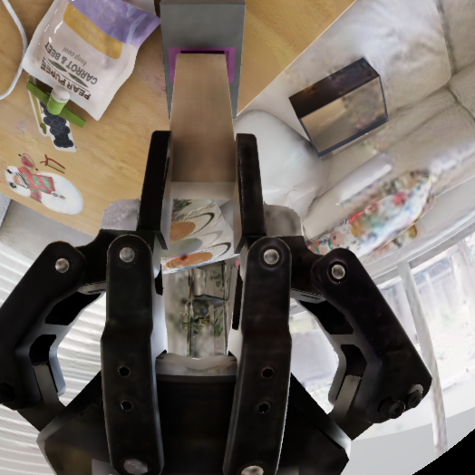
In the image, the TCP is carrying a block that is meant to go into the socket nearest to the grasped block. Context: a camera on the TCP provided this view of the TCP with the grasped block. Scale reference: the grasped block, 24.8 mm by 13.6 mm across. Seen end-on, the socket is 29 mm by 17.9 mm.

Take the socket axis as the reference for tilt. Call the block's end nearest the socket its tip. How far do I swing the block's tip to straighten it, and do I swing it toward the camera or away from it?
8.9°, away from the camera
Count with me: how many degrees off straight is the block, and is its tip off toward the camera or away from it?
8.9 degrees, toward the camera.
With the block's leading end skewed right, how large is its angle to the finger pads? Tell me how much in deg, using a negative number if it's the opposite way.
-2.0
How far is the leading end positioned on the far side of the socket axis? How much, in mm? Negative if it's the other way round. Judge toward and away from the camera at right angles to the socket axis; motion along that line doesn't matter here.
-2.1
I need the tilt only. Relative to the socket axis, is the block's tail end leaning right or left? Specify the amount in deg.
0.8° right
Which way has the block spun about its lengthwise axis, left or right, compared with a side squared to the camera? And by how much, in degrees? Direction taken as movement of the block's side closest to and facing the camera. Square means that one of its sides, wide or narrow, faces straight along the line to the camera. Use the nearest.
1.4° right
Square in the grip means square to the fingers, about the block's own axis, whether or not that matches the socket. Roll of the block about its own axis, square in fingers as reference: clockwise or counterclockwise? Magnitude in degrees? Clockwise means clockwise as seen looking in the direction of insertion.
0.8° clockwise
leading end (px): (200, 64)
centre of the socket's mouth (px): (201, 65)
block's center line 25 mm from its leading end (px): (201, 95)
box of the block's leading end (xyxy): [177, 53, 225, 74]
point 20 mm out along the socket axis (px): (201, 84)
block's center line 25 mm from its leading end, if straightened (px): (200, 88)
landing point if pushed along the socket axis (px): (200, 61)
